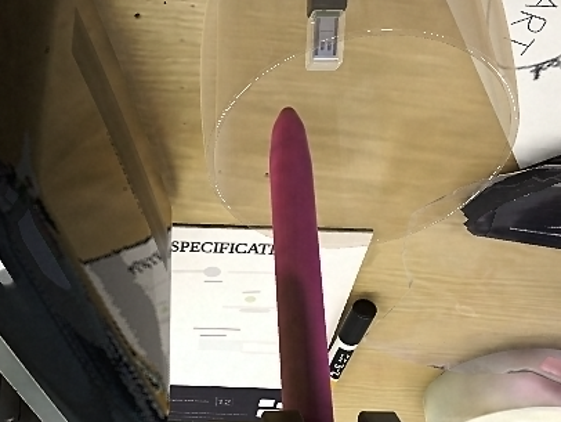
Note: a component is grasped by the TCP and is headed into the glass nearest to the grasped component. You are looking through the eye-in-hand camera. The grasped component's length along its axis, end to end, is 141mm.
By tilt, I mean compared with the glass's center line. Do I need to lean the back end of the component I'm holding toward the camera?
Yes.
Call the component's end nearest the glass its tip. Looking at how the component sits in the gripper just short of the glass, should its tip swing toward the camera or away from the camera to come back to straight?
Its tip should swing 2° away from the camera.
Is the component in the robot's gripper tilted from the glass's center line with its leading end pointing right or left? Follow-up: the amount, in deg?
0°
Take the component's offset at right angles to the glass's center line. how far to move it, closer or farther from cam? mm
farther, 20.3 mm
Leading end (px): (287, 108)
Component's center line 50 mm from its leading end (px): (299, 276)
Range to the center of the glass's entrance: 24.5 cm
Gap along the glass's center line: 0.2 mm
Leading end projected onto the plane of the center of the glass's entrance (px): (287, 108)
